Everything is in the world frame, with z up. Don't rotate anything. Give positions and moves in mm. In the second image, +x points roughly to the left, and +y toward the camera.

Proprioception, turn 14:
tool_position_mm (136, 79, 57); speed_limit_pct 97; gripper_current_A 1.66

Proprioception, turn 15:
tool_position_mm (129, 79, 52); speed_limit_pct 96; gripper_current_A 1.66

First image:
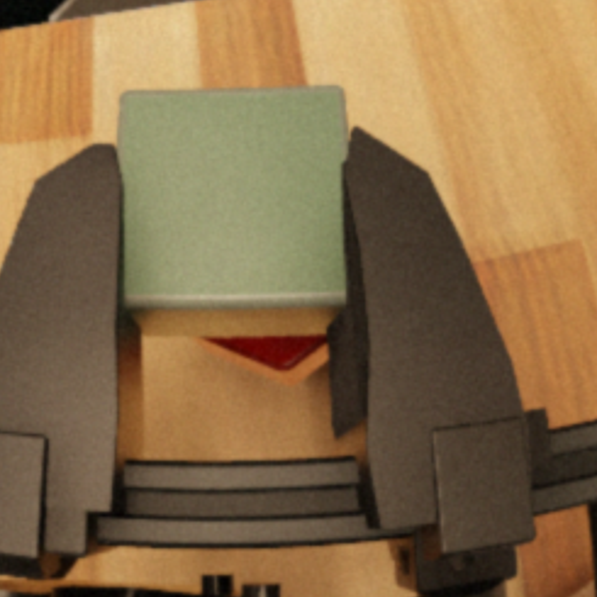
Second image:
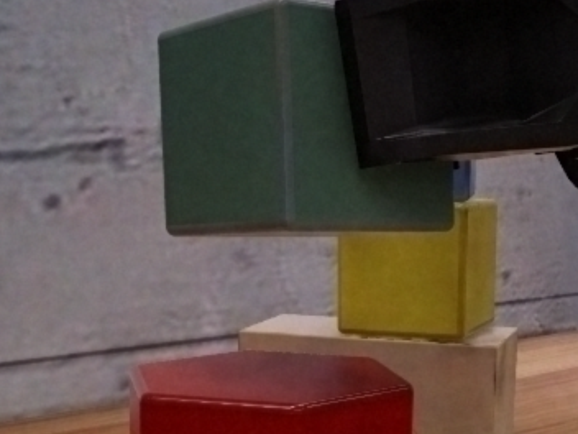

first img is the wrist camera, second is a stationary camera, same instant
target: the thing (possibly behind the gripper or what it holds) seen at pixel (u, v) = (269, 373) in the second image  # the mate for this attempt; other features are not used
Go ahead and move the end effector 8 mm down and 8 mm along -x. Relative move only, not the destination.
(-8, 0, -8)
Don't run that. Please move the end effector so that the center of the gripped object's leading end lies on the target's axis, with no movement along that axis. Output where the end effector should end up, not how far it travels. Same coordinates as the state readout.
(134, 78, 52)
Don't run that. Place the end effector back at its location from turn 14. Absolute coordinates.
(136, 79, 57)
